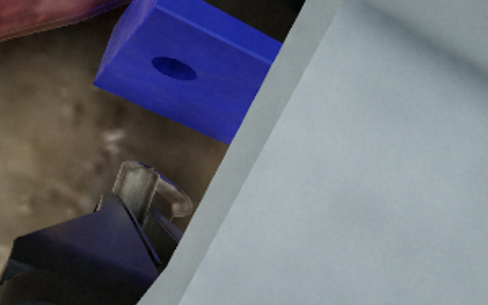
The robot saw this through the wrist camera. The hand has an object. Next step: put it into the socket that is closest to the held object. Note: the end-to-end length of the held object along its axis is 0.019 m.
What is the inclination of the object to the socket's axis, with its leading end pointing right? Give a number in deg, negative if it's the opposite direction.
+0.6
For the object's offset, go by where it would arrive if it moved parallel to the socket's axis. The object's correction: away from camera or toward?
Toward the camera.
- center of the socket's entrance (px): (173, 69)
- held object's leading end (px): (142, 167)
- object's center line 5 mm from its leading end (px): (135, 185)
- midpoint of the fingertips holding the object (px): (121, 223)
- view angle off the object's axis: 76.5°
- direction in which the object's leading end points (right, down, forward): [0.32, -0.93, 0.16]
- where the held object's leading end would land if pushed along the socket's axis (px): (173, 79)
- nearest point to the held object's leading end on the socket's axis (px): (141, 160)
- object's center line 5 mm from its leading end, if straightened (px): (135, 186)
